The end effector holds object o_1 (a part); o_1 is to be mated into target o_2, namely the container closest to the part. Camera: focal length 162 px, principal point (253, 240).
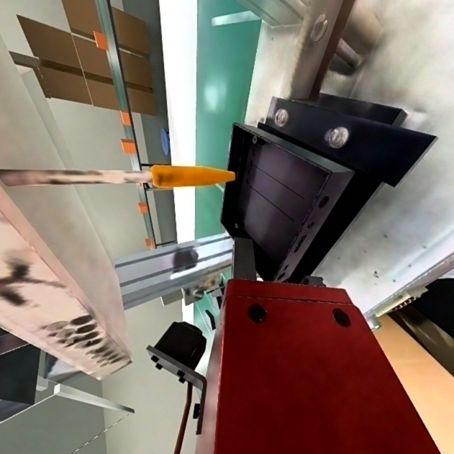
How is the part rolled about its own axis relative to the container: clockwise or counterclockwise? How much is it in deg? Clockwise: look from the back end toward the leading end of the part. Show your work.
Across its leading end, its midline runs from (258, 244) to (292, 143)
Matched to the container, that would run from (257, 243) to (293, 143)
So it's rolled about 0°
=> 0 deg

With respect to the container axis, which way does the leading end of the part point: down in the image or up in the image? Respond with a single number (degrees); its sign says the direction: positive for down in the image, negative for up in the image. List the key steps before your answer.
Leading end at (271, 204)
20 mm back along its center line: (256, 206)
If it were straight, that would be at (256, 206)
The difference has a component of 0.2 px down in the image
At about 1.12 px/mm, that's 0.2 / 1.12 = 0.2 mm
Its back end leans asin(0.2 / 20) = 1° that way, so its leading end points up in the image
=> -1

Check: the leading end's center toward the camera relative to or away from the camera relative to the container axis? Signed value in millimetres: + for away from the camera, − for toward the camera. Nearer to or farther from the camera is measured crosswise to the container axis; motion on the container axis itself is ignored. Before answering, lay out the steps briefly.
Leading end at (271, 204), container at (284, 201)
Gap along the axis ≈ 25.8 mm
Pushed straight in, it lands at (289, 201)
Its miss has a component of 4.7 px toward the camera
Scale that way ≈ 0.71 px/mm
Offset = 4.7 / 0.71 = 6.6 mm
=> -6.6

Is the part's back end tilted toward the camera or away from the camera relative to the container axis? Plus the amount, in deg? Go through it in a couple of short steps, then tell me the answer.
If it were straight, the part would be seen about 46° from end-on
It's seen about 46° from end-on
Its back end leans 46 - 46 = 0°
=> 0 deg

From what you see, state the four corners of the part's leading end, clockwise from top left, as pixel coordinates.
(252, 125), (355, 171), (289, 277), (234, 219)

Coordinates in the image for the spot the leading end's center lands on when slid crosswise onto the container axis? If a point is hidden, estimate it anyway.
(267, 203)
